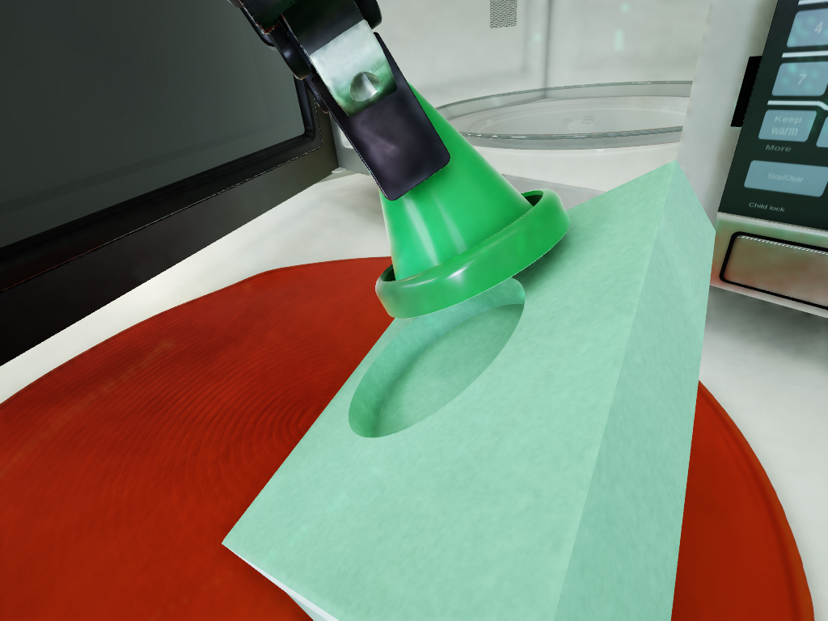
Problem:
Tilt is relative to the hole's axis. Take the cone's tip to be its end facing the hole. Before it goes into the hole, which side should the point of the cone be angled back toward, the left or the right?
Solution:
It should be angled back toward the right.
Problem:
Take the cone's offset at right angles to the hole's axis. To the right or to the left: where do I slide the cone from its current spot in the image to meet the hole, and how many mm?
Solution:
To the left, 30 mm
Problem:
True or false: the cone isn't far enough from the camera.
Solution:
False
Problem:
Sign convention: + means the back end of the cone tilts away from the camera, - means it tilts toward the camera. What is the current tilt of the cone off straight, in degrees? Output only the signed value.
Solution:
+2
